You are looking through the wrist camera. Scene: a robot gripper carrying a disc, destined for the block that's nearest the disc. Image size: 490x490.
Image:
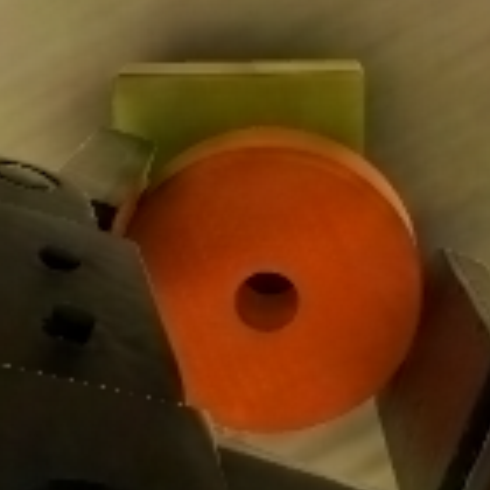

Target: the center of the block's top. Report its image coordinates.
[241, 191]
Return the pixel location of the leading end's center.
[270, 265]
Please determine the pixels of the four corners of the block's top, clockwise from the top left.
[107, 74], [366, 70], [367, 302], [122, 307]
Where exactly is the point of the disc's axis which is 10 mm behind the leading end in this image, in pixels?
[267, 299]
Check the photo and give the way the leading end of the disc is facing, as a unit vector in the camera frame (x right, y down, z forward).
[-0.03, -0.33, 0.94]
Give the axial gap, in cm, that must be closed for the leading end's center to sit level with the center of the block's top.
0.38 cm
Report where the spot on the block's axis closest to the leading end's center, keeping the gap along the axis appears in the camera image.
[239, 199]
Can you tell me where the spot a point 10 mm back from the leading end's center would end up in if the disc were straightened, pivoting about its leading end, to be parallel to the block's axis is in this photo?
[267, 292]
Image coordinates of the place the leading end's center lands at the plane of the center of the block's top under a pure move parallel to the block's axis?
[271, 256]
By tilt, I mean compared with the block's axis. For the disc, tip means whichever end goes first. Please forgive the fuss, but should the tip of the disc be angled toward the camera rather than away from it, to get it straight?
No
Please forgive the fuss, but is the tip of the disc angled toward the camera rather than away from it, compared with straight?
Yes
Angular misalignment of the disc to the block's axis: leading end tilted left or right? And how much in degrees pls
left, 1°
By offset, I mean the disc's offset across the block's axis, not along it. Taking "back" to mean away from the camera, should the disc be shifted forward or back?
forward
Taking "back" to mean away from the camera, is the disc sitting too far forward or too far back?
too far back
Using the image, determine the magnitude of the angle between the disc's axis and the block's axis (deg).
5°
